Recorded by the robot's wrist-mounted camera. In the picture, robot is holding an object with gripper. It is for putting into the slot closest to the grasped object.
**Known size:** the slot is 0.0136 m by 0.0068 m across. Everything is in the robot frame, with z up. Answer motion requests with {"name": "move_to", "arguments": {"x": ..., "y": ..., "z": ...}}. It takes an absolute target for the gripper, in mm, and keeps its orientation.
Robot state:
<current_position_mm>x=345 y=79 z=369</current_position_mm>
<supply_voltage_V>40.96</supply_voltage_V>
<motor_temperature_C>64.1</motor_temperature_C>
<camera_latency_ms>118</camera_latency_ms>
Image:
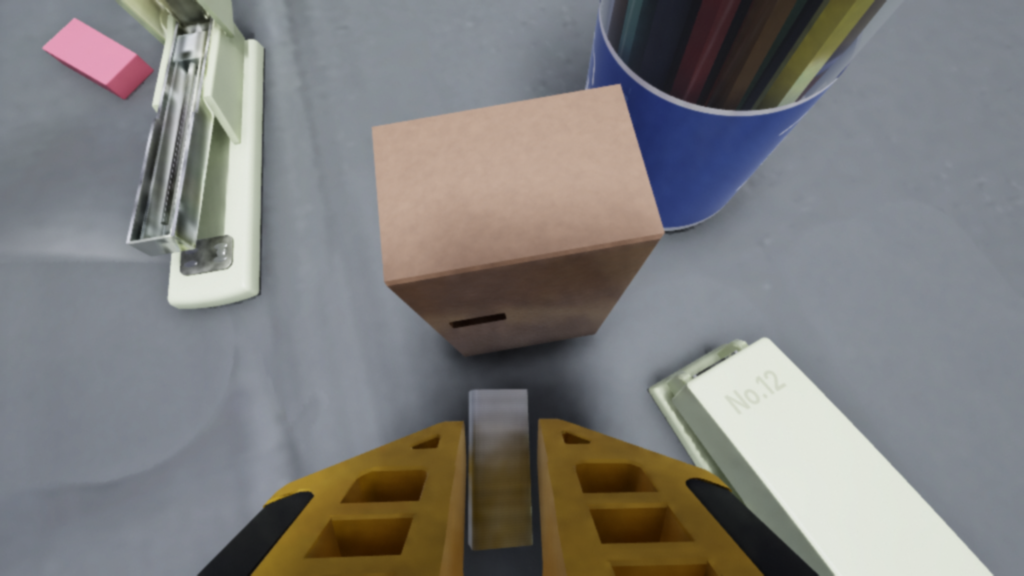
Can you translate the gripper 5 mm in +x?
{"name": "move_to", "arguments": {"x": 350, "y": 79, "z": 369}}
